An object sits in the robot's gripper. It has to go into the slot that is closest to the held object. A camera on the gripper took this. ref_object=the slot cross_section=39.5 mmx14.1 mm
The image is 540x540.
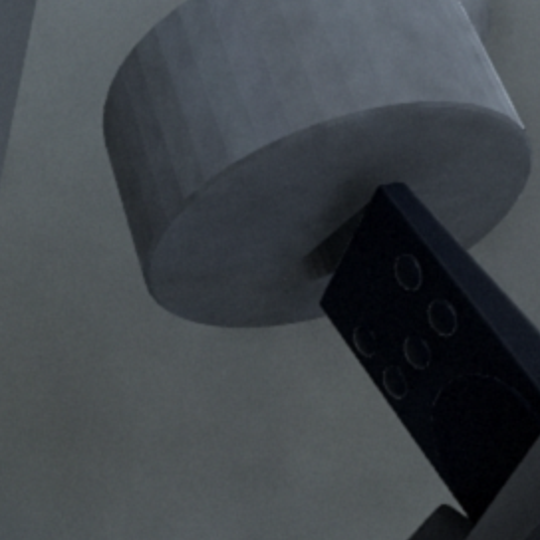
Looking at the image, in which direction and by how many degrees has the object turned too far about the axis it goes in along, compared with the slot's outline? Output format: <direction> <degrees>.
counterclockwise 18
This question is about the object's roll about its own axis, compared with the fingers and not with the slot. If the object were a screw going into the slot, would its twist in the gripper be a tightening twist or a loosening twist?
It would be a loosening twist of 19 degrees.
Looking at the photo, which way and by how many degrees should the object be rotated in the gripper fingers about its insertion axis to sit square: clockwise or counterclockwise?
clockwise, 19°
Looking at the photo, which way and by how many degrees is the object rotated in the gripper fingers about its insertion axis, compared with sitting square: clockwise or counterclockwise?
counterclockwise, 19°
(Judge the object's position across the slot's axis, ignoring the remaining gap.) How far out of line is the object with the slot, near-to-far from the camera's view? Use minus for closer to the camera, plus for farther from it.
-14 mm
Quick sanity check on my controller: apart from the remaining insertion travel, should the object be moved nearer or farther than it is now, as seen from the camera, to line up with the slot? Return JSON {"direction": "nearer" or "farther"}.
{"direction": "farther"}
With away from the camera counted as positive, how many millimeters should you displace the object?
14 mm
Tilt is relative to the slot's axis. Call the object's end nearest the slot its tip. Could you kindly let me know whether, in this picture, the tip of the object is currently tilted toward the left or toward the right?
The tip is tilted toward the left.
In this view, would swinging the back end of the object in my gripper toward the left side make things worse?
No
